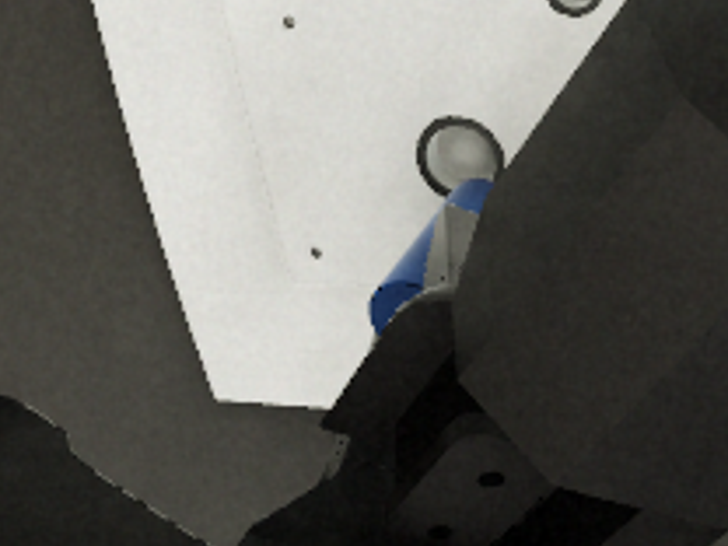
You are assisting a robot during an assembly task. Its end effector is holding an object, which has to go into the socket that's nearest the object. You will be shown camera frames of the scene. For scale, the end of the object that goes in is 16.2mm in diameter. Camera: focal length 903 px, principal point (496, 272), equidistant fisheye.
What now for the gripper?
Move the object 6 mm left and 10 mm up in the image. Then push it straight in.
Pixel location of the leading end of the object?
(481, 209)
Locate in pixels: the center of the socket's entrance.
(460, 160)
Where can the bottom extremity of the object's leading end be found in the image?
(482, 239)
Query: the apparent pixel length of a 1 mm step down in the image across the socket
4.0
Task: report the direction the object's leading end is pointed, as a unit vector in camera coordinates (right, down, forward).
[0.27, -0.47, 0.84]
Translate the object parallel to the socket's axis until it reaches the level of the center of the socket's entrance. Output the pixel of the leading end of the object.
(485, 203)
